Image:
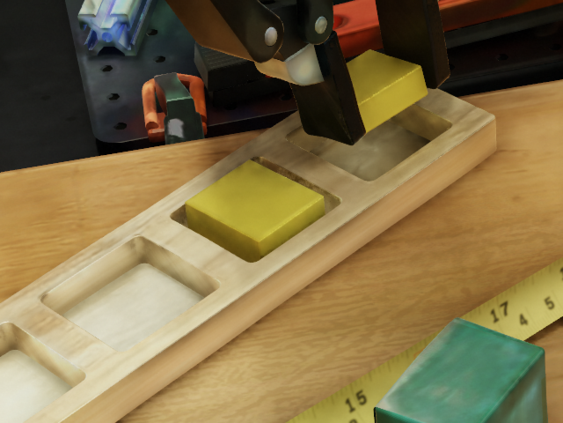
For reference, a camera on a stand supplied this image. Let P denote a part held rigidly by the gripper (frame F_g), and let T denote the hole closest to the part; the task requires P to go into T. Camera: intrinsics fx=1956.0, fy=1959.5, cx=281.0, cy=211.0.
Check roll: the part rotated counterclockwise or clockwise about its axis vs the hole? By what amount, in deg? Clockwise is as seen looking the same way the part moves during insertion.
5° clockwise

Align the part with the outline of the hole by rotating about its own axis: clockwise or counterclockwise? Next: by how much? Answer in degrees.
5° counterclockwise

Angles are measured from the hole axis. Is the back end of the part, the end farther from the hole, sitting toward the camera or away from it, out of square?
Away from it

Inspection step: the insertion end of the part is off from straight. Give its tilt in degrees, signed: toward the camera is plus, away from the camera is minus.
7°

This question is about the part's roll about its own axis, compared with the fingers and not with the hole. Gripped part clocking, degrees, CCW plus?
-4°

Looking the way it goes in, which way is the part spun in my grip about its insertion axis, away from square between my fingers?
Clockwise

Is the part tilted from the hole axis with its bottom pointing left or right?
Right
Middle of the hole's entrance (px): x=369, y=131
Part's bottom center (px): x=365, y=108
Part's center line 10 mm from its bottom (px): x=358, y=80
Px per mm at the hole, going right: 3.2
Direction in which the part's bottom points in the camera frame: [0.25, 0.84, 0.48]
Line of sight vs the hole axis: 55°
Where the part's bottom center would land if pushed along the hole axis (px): x=367, y=131
